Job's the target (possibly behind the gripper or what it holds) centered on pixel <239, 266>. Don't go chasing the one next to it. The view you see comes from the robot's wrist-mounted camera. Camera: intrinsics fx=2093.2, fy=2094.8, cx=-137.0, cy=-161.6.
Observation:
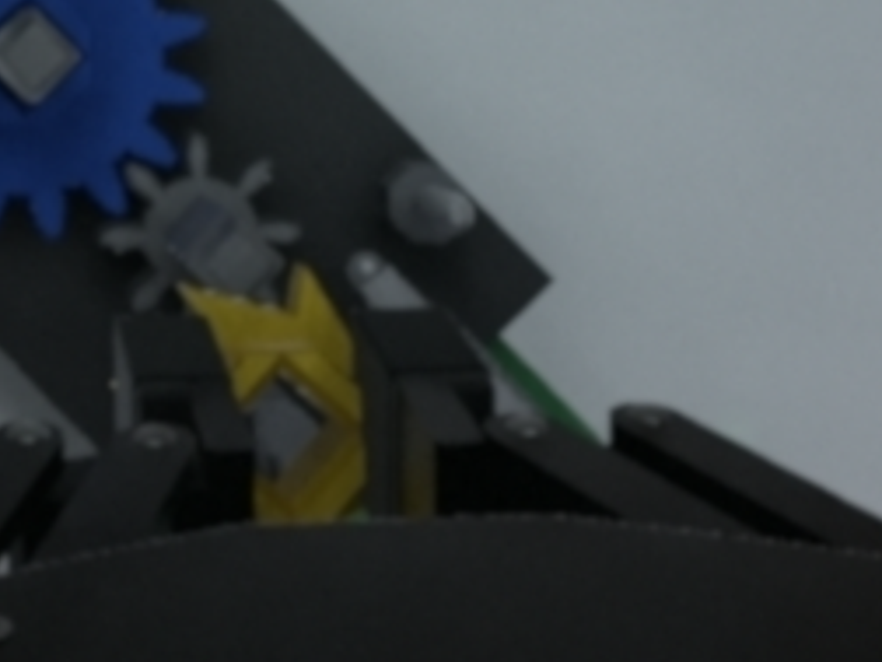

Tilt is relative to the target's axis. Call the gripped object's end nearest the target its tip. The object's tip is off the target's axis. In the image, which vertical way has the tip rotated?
Down

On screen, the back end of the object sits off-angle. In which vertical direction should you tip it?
Down

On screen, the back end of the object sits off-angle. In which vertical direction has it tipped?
Up

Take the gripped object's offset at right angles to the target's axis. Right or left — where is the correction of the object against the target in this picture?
Right

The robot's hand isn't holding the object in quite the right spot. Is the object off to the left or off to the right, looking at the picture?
It's off to the left.

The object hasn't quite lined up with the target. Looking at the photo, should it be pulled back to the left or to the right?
It should be pulled back to the right.

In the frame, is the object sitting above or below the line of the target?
Below

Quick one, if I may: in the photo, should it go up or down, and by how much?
Up, 12.1 mm
